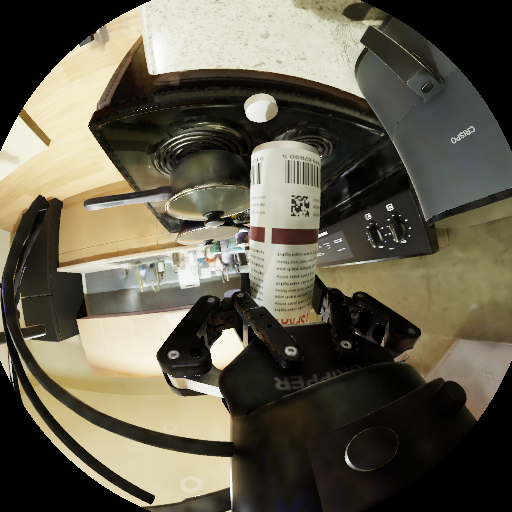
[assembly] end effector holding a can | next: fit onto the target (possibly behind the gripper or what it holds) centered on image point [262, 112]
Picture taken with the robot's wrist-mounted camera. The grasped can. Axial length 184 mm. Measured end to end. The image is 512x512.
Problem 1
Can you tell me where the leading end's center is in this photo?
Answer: [285, 151]
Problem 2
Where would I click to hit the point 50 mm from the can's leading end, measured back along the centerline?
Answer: [284, 214]
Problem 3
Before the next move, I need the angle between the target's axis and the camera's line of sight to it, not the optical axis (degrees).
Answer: 43°
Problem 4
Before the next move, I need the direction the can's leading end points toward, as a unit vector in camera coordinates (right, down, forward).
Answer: [0.02, -0.97, -0.23]
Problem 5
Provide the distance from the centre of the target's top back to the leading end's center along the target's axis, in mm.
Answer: 34.8 mm
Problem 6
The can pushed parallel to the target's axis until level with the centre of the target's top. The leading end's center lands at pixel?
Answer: [276, 121]
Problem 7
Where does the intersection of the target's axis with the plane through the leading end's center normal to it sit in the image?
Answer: [271, 143]
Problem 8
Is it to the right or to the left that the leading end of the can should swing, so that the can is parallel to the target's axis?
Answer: Left
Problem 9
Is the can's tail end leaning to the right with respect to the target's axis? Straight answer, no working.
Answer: No
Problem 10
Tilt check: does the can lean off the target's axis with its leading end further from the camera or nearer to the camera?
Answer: Nearer
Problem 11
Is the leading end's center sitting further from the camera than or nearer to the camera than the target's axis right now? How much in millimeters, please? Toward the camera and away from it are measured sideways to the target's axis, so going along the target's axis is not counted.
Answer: Further, 15.2 mm
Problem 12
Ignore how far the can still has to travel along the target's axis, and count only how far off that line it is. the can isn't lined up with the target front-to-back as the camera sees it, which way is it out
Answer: back, away from the camera
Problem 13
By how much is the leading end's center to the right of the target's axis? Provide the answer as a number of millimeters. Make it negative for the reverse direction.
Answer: 8.8
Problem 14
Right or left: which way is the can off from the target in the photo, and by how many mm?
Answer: Right, 8.8 mm
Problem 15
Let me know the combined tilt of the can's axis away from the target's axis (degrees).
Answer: 21°
